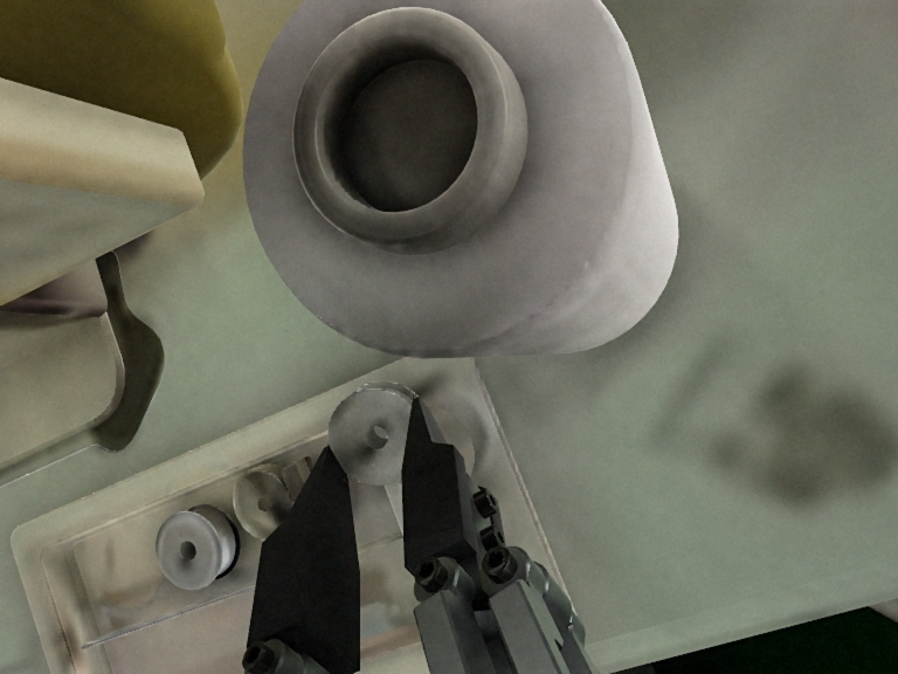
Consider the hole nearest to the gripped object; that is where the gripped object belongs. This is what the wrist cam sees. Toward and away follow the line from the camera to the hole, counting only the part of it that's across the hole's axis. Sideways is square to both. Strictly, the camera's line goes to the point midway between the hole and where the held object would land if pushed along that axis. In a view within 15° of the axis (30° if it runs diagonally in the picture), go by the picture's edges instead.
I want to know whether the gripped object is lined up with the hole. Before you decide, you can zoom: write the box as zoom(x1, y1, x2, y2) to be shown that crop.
zoom(240, 280, 510, 550)
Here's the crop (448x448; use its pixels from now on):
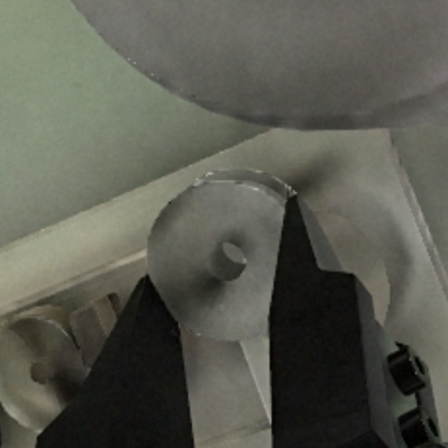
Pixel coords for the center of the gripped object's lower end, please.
(241, 244)
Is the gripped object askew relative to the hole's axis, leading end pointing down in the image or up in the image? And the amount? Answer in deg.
up, 11 degrees
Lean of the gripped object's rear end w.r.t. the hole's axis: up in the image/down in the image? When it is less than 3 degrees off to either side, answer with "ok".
down
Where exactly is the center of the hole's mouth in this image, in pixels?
(312, 289)
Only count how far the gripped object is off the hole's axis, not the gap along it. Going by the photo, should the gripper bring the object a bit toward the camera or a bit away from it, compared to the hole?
A bit toward the camera, 3 mm.
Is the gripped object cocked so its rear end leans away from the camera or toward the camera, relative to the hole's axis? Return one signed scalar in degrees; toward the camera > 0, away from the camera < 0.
6
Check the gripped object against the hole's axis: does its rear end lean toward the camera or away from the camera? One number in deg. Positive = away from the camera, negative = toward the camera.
-6
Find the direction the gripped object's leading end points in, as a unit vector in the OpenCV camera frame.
[0.14, -0.14, 0.98]
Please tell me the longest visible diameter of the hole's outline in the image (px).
162 px
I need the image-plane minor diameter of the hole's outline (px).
148 px
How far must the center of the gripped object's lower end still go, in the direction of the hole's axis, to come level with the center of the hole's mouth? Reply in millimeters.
14 mm
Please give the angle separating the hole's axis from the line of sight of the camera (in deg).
22 degrees
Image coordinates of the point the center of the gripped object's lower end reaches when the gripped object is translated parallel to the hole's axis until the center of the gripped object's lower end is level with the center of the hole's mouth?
(273, 233)
